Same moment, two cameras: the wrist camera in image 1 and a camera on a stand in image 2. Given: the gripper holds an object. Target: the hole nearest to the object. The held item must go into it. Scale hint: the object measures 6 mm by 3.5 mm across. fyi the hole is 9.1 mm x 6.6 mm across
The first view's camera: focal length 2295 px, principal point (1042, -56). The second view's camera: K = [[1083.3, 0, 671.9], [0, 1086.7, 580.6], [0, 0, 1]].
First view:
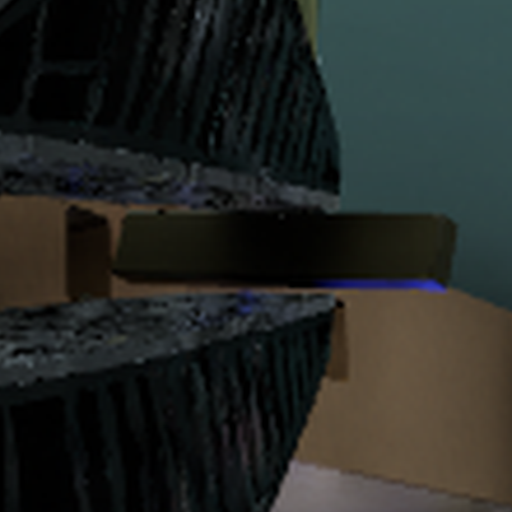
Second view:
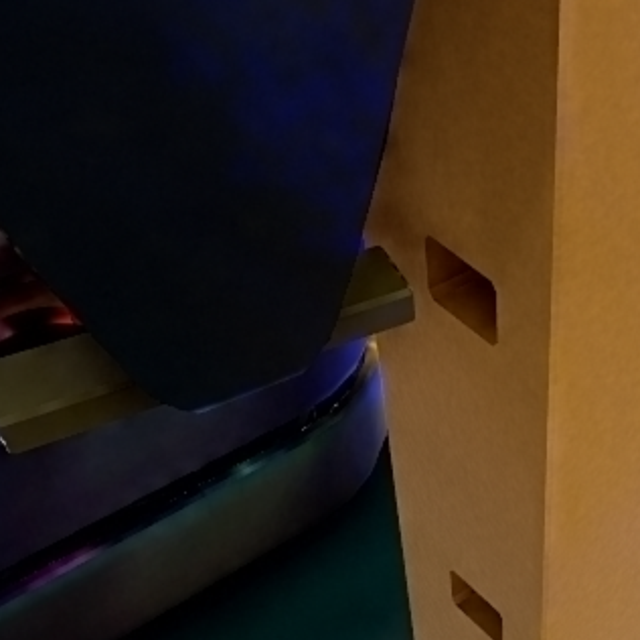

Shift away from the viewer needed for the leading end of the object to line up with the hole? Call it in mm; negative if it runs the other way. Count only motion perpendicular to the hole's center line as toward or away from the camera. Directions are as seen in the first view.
+3
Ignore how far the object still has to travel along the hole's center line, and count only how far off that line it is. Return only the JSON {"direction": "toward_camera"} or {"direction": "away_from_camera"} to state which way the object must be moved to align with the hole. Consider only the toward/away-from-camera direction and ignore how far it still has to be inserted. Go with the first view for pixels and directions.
{"direction": "away_from_camera"}
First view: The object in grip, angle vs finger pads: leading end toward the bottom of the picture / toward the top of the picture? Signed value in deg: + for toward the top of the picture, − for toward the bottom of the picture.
0
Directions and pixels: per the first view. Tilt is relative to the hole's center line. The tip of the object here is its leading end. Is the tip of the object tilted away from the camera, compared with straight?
Yes
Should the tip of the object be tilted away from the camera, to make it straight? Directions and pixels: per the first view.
No
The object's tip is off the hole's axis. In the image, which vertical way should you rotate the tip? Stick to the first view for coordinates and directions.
Down
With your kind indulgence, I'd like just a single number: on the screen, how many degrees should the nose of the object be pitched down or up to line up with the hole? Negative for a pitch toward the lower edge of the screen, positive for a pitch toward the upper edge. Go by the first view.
-11°
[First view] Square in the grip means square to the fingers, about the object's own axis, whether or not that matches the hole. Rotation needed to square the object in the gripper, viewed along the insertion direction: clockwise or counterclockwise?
Counterclockwise
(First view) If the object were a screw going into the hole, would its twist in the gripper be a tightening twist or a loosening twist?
It would be a tightening twist of 17 degrees.
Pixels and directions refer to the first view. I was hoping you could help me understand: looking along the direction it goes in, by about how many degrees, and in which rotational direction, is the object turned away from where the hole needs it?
5° clockwise
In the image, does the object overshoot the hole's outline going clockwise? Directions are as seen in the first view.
Yes.
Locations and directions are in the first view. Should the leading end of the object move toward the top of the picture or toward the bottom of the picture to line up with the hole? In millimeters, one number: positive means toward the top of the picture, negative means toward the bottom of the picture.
0
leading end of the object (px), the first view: (125, 247)
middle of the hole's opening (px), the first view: (88, 259)
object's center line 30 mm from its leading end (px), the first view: (446, 251)
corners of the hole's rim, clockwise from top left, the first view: (66, 202), (110, 218), (110, 316), (66, 303)
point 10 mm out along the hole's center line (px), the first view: (191, 238)
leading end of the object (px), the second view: (399, 282)
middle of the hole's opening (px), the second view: (461, 291)
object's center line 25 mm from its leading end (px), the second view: (66, 387)
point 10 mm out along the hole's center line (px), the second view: (361, 339)
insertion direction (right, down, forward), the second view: [0.69, -0.52, 0.51]
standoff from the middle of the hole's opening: 6 mm
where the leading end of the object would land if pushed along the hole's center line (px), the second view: (455, 256)
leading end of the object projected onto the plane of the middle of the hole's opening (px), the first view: (68, 259)
